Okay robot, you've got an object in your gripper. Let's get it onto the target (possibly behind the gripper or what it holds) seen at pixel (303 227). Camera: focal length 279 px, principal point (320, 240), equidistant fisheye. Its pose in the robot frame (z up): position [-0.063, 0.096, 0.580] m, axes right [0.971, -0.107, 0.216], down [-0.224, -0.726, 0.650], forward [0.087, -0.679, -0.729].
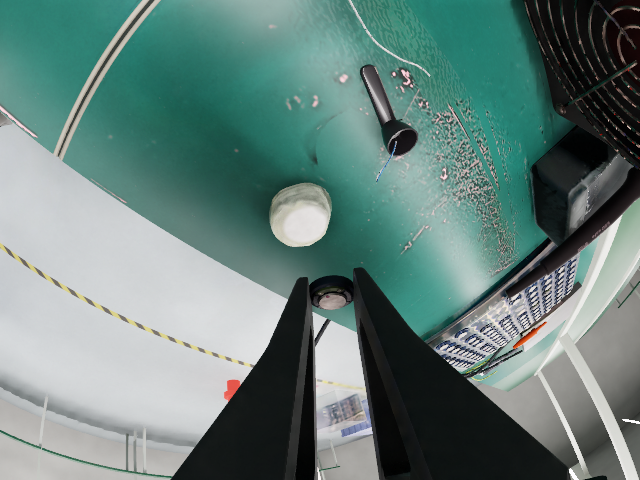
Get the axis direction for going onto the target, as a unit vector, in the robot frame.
[0.00, 0.00, -1.00]

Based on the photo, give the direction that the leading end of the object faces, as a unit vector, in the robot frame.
[0.16, 0.02, -0.99]

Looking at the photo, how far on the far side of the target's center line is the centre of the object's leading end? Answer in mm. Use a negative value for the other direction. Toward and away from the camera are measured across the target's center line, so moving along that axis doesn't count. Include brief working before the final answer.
Leading end at (331, 290), target at (303, 227)
Gap along the axis ≈ 29.4 mm
Pushed straight on, it lands at (313, 233)
Its miss has a component of 8.8 px away from the camera
Scale that way ≈ 1.9 px/mm
Offset = 8.8 / 1.9 = 4.6 mm
=> 4.6

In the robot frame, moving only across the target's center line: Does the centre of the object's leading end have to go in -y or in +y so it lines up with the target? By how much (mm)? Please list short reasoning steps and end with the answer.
Move right ≈ -3.2 mm, along [1.00, 0.08, 0.00]
Move away from the camera ≈ -4.6 mm, along [0.08, -1.00, 0.00]
y: -3.2 × 0.08 + -4.6 × -1.0 = 4.3 mm
=> 4.3 mm +y

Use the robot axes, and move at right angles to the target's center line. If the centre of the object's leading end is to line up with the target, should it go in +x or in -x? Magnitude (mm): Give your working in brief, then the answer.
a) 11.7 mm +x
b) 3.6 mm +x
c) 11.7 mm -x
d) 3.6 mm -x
Move right ≈ -3.2 mm, along [1.00, 0.08, 0.00]
Move away from the camera ≈ -4.6 mm, along [0.08, -1.00, 0.00]
x: -3.2 × 1.0 + -4.6 × 0.08 = -3.6 mm
=> d

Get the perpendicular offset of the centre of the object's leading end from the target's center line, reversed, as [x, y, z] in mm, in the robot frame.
[-3.6, 4.3, 0.0]

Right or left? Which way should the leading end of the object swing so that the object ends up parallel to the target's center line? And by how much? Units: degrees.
9° left

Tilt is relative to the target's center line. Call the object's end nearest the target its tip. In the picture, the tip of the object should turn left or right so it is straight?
left

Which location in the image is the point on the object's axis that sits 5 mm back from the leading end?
(332, 302)

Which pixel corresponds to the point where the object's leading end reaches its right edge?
(355, 286)

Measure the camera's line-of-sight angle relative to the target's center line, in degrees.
40

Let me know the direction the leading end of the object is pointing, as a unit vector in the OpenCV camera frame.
[-0.06, -0.70, 0.72]
